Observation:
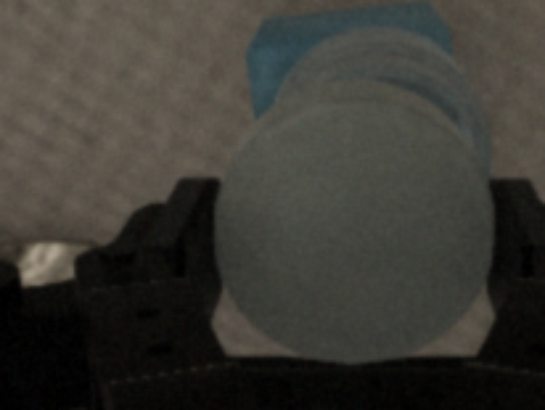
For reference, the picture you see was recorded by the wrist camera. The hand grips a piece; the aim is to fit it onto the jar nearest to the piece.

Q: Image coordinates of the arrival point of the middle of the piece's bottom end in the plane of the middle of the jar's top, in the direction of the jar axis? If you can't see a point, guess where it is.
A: x=353, y=186

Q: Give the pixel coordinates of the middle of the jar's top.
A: x=381, y=175

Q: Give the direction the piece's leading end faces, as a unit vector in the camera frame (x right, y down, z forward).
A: [-0.02, -0.28, 0.96]

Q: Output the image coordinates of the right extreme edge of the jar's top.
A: x=492, y=167

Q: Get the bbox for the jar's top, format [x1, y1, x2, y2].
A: [271, 68, 489, 275]

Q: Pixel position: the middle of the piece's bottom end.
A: x=354, y=205

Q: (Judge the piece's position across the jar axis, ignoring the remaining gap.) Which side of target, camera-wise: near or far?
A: Far.

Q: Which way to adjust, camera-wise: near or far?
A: Near.

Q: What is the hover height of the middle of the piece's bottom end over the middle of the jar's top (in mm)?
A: 12 mm

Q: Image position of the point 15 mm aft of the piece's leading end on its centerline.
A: x=354, y=232

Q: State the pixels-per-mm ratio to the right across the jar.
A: 4.9

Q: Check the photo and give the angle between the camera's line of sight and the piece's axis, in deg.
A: 19°

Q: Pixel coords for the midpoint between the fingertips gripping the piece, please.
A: x=354, y=236

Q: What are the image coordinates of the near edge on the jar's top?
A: x=373, y=66

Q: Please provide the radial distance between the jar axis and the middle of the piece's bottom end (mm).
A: 6 mm
